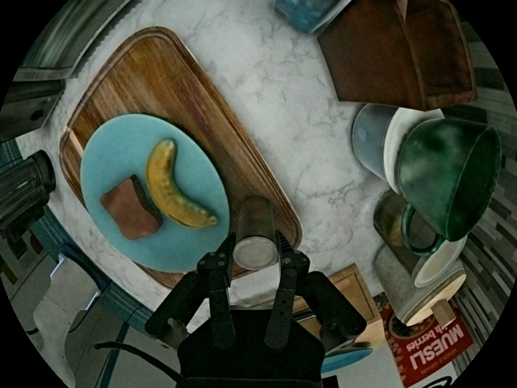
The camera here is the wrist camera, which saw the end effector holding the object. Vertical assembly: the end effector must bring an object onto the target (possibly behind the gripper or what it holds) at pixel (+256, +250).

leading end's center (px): (255, 252)
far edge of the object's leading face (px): (255, 266)
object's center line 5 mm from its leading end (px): (255, 256)
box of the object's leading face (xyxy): [233, 236, 277, 266]
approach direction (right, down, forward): [-0.01, -0.44, 0.90]
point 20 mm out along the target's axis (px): (256, 265)
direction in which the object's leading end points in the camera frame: [-0.01, -0.47, 0.88]
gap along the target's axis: 2.8 mm
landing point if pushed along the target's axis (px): (255, 250)
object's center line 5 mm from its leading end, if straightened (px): (255, 256)
